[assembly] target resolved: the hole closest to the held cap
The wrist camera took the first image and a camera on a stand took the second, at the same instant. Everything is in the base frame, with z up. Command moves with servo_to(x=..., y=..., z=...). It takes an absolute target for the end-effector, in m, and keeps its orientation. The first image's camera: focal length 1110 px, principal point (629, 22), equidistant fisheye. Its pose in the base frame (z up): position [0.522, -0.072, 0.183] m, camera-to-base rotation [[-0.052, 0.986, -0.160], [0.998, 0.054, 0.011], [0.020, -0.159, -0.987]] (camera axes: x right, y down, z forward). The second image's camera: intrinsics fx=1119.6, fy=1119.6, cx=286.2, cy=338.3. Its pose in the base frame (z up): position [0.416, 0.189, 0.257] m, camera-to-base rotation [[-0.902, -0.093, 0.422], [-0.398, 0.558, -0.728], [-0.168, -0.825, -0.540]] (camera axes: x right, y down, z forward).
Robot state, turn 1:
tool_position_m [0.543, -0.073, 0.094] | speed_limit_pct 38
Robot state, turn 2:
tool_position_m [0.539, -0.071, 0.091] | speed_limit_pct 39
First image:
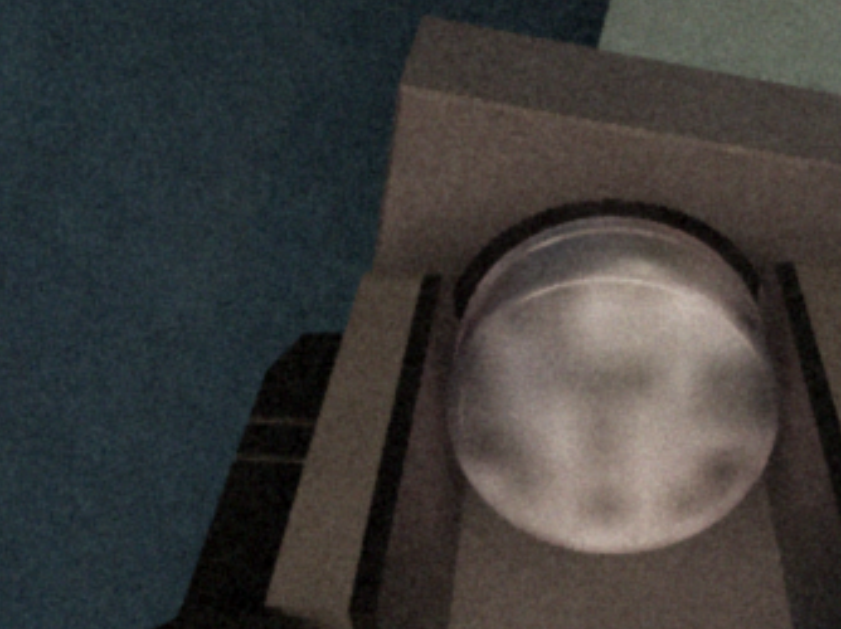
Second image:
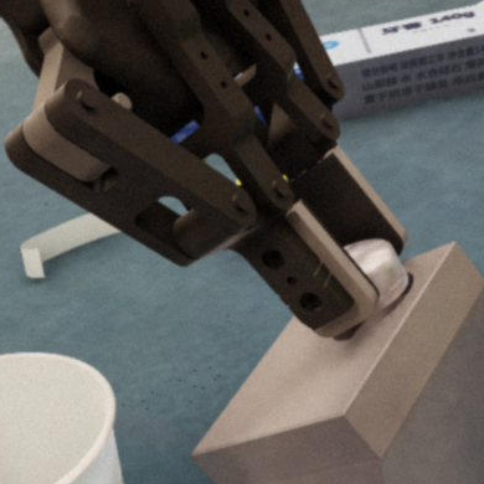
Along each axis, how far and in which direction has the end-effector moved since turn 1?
[-0.004, 0.002, -0.003]
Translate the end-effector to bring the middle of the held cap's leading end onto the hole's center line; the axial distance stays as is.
servo_to(x=0.539, y=-0.071, z=0.091)
